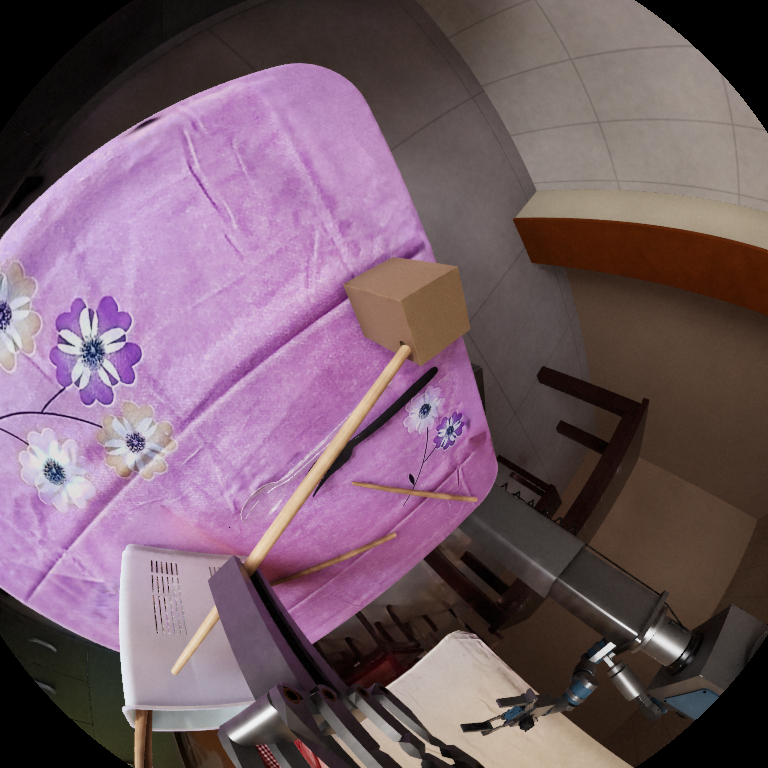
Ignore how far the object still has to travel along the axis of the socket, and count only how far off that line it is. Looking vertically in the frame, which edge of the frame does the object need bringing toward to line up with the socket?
The top edge
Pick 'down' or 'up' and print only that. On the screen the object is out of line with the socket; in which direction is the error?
down
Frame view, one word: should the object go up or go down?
up
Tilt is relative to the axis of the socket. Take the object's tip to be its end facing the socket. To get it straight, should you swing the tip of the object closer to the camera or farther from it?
closer
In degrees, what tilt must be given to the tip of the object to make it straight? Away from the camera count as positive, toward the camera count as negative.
-16°
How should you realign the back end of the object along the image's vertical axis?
Tilt it up
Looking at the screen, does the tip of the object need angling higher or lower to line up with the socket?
Lower
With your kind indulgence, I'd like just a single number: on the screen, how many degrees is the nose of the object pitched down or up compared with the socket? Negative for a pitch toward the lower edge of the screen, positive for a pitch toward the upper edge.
+14°
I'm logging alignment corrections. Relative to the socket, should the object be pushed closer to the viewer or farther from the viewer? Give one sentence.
It should be pushed farther from the viewer.
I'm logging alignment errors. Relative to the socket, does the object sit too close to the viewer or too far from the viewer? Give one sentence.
It sits too close to the viewer.
